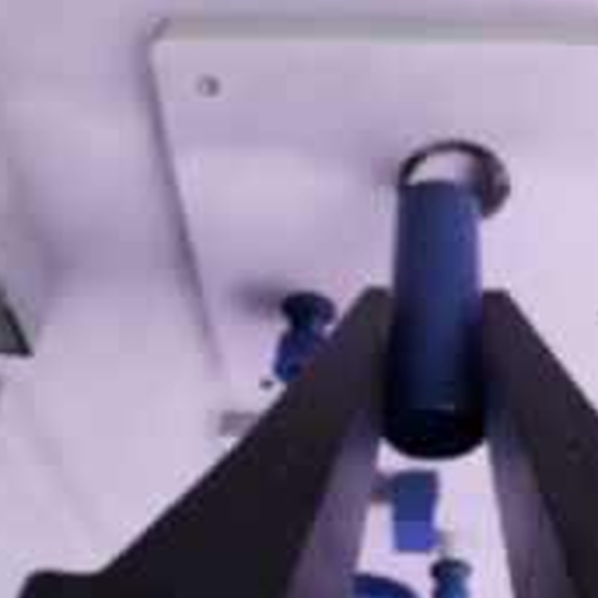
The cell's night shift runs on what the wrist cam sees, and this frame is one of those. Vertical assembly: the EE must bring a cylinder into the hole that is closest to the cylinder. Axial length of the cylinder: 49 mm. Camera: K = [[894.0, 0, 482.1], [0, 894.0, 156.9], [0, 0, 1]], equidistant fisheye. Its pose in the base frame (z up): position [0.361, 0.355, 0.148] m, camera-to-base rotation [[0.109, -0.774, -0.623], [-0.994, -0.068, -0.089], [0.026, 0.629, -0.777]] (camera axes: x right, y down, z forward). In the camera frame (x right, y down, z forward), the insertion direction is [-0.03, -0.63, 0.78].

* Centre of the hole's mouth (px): (453, 185)
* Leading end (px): (436, 208)
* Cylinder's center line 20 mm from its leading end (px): (435, 290)
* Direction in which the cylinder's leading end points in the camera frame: [-0.03, -0.64, 0.77]
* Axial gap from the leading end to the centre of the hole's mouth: 10.7 mm
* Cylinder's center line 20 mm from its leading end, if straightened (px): (435, 289)
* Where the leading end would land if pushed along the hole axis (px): (437, 171)
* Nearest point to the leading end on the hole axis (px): (453, 222)

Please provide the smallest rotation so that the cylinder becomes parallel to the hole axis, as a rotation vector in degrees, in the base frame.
[0, 1, 0]

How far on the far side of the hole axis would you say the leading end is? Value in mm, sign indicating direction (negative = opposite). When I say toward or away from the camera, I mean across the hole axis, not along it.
-3.5

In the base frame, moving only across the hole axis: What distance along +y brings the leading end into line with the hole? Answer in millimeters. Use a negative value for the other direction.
-3.3

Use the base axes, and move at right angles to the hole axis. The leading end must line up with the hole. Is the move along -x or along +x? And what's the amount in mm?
-x, 3.2 mm

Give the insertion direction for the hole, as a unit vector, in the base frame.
[0.00, 0.00, -1.00]

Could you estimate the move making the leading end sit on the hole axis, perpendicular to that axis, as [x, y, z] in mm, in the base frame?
[-3.2, -3.3, 0.0]

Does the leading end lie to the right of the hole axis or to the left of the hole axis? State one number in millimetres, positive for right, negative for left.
-3.1

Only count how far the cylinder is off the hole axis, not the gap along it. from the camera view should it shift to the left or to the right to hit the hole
to the right
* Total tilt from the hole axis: 0.8°
